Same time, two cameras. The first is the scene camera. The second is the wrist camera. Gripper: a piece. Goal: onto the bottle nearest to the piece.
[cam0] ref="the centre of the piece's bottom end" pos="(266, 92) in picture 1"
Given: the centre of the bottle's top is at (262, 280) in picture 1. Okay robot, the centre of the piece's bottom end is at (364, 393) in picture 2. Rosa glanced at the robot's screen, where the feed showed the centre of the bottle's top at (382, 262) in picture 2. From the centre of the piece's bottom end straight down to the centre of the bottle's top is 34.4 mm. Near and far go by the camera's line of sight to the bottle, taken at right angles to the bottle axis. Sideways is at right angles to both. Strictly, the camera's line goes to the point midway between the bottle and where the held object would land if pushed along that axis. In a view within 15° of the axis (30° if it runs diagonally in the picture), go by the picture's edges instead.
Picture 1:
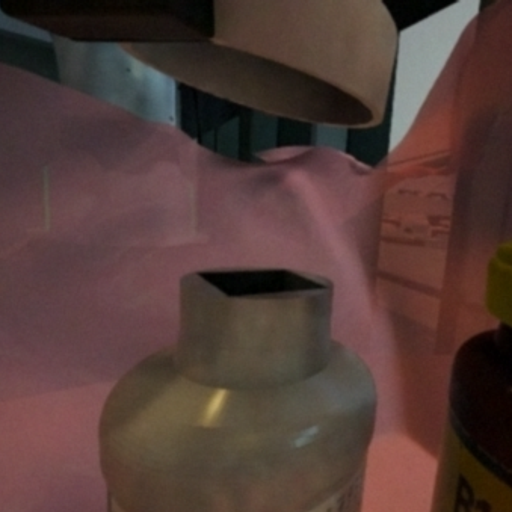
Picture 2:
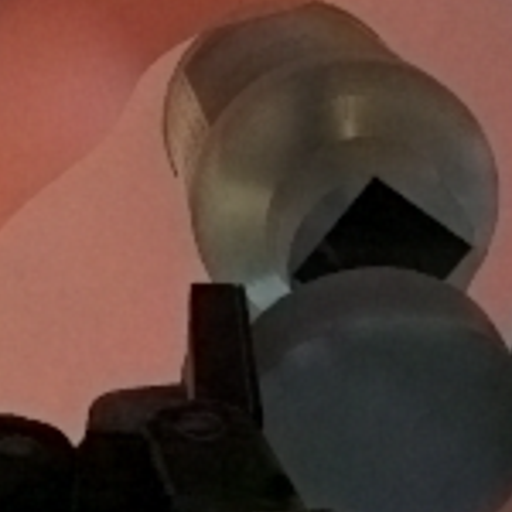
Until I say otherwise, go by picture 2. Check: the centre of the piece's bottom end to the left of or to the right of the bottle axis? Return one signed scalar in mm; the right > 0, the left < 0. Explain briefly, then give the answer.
Leading end at (364, 393), bottle at (382, 262)
Gap along the axis ≈ 34.4 mm
Pushed straight on, it lands at (312, 293)
Its miss has a component of 76.0 px to the left
Scale that way ≈ 6.25 px/mm
Offset = 76.0 / 6.25 = 12.2 mm
=> -12.2
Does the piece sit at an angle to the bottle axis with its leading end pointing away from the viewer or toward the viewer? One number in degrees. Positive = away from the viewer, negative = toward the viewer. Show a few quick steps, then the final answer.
Leading end at (364, 393)
10 mm back along its center line: (380, 436)
If it were straight, that would be at (382, 429)
The difference has a component of 5.0 px away from the viewer
At about 6.74 px/mm, that's 5.0 / 6.74 = 0.7 mm
Its back end leans asin(0.7 / 10) = 4° that way, so its leading end points toward the viewer
=> -4
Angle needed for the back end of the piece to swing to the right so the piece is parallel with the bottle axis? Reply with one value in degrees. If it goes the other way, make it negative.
4
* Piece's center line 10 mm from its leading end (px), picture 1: (275, 24)
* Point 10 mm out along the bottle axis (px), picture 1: (265, 233)
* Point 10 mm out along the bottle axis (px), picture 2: (399, 286)
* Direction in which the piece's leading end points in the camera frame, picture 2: [0.00, -0.43, 0.90]
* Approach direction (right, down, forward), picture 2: [-0.02, -0.34, 0.94]
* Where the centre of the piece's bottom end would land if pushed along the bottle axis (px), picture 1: (257, 294)
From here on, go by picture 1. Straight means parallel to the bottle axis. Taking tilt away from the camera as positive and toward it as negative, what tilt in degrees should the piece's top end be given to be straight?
+4°
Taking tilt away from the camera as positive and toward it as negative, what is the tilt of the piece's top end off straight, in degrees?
-4°
